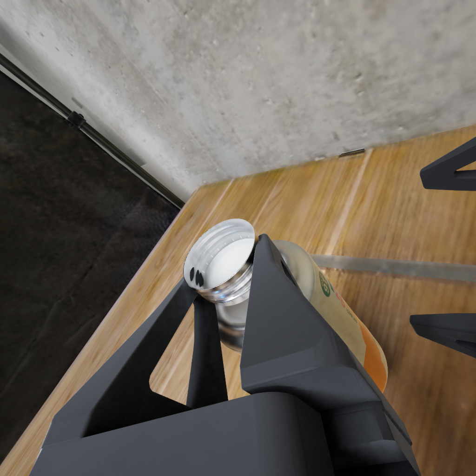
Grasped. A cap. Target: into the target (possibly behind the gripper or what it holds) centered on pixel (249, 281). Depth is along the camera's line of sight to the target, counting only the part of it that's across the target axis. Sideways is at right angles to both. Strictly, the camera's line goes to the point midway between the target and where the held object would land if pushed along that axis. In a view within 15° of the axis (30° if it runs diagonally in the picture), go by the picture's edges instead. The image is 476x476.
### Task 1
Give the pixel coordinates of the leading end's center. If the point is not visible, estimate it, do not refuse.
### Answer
[237, 271]
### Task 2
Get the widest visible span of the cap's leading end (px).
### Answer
77
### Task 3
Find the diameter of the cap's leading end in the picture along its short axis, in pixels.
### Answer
52
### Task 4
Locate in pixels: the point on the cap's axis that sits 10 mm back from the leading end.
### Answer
[225, 260]
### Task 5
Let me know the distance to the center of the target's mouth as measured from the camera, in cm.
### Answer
14.0 cm
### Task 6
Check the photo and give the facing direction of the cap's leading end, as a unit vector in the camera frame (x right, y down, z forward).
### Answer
[0.53, 0.61, 0.60]
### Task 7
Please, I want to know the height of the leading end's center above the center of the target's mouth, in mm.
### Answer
13.6
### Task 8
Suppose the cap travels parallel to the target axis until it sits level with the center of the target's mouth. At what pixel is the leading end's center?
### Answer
[252, 285]
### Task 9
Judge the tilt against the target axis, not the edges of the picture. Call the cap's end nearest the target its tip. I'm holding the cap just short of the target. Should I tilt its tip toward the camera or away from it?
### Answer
Toward the camera.
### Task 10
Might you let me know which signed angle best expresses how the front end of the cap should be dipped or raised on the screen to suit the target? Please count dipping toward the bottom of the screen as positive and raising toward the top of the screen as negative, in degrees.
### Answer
-3°
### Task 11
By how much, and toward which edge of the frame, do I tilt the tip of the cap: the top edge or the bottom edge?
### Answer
3° toward the top edge
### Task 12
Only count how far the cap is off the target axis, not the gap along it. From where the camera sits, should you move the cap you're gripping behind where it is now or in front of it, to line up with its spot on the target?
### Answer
Behind
